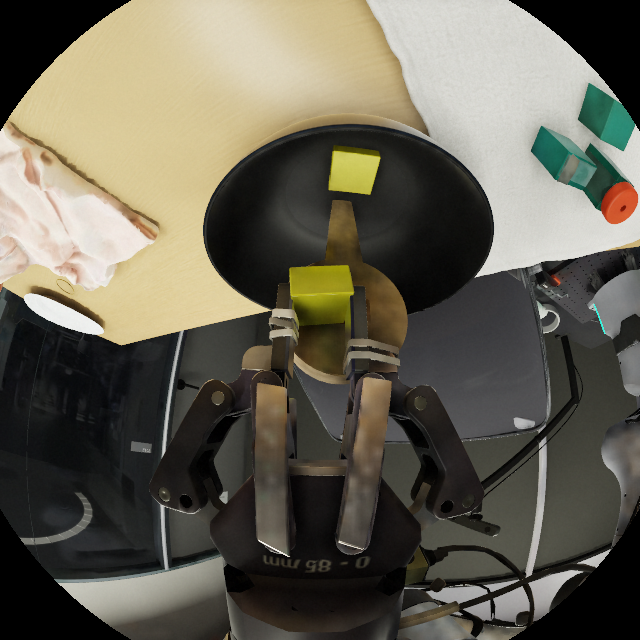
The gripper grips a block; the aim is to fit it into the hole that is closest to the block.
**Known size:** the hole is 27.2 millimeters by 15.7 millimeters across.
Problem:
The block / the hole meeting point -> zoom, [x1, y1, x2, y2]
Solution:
[220, 220, 420, 420]
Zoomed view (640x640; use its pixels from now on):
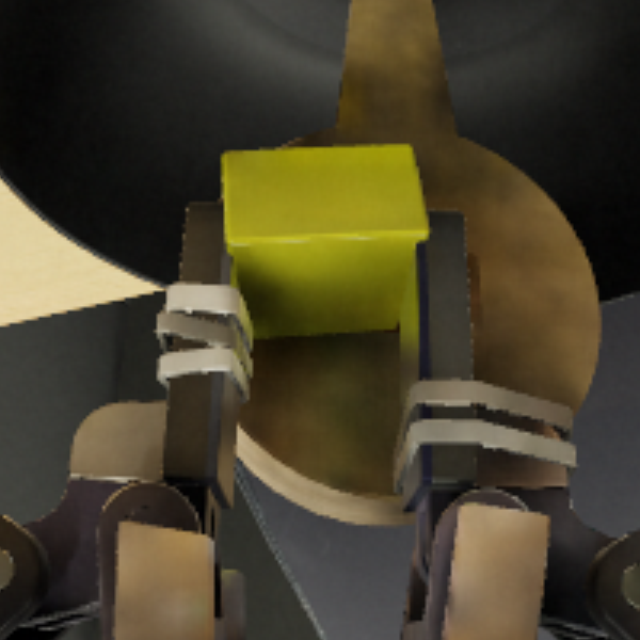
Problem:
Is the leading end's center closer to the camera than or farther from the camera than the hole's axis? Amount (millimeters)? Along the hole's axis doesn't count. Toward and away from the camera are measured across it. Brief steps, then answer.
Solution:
Leading end at x=310, y=294, hole at x=402, y=290
Gap along the axis ≈ 2.0 mm
Pushed straight in, it lands at x=309, y=299
Its miss has a component of 32.8 px closer to the camera
Scale that way ≈ 5.38 px/mm
Offset = 32.8 / 5.38 = 6.1 mm
Final answer: 6.1 mm closer
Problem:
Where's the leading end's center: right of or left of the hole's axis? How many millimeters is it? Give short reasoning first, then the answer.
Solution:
Leading end at x=310, y=294, hole at x=402, y=290
Gap along the axis ≈ 2.0 mm
Pushed straight in, it lands at x=309, y=299
Its miss has a component of 87.2 px left
Scale that way ≈ 6.01 px/mm
Offset = 87.2 / 6.01 = 14.5 mm
Final answer: 14.5 mm left
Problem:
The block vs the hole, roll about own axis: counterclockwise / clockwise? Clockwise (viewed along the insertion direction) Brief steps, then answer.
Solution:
Across its leading end, its midline runs from x=229, y=299 to x=390, y=289
Matched to the hole, that would run from x=229, y=290 to x=391, y=299
So it's rolled about 7° counterclockwise
Final answer: Counterclockwise
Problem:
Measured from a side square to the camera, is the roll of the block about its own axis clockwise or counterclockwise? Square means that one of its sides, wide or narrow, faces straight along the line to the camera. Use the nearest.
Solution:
Counterclockwise
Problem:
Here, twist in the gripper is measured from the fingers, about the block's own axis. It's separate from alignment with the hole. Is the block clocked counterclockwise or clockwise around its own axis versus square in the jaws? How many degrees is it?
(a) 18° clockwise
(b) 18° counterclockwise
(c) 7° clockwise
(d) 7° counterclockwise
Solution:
d
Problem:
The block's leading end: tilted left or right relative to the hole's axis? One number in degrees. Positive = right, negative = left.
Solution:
1
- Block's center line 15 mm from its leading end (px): x=316, y=246
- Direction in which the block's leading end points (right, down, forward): [-0.07, 0.44, 0.90]
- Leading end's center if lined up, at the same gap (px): x=404, y=284
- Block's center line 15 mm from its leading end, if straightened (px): x=317, y=250
